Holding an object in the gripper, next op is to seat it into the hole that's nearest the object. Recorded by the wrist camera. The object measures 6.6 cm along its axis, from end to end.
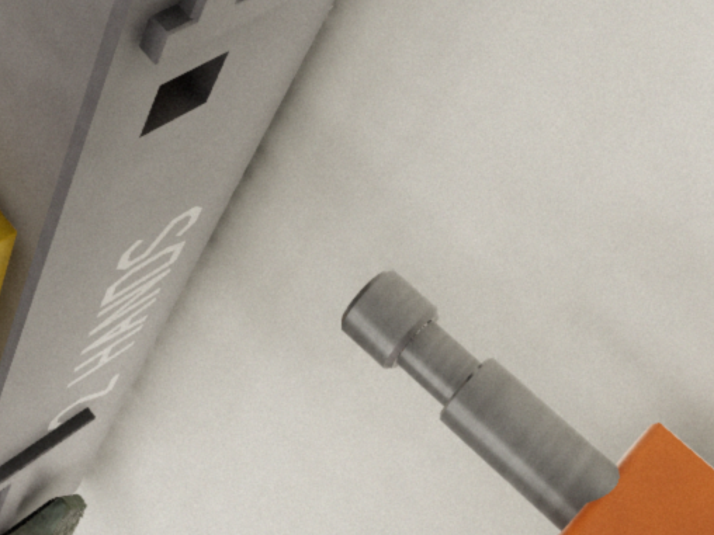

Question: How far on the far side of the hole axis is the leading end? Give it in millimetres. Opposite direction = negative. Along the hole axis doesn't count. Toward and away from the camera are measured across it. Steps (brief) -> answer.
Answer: Leading end at [364, 296], hole at [183, 94]
Gap along the axis ≈ 28.6 mm
Pushed straight in, it lands at [184, 92]
Its miss has a component of 1.1 px toward the camera
Scale that way ≈ 3.24 px/mm
Offset = 1.1 / 3.24 = 0.3 mm
Final answer: -0.3
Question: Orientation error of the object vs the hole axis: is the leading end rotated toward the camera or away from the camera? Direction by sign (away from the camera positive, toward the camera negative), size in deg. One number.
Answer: +5
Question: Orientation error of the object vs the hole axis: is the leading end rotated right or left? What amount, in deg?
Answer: left, 6°
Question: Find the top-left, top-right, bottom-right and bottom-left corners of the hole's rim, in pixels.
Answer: [159, 85], [229, 49], [206, 101], [139, 138]
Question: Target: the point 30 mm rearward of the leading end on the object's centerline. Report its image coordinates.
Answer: [601, 509]
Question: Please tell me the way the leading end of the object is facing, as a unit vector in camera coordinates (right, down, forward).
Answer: [-0.73, -0.62, 0.29]
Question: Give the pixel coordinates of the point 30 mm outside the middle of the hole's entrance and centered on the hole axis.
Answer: [373, 308]
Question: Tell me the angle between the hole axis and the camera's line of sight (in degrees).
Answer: 70°
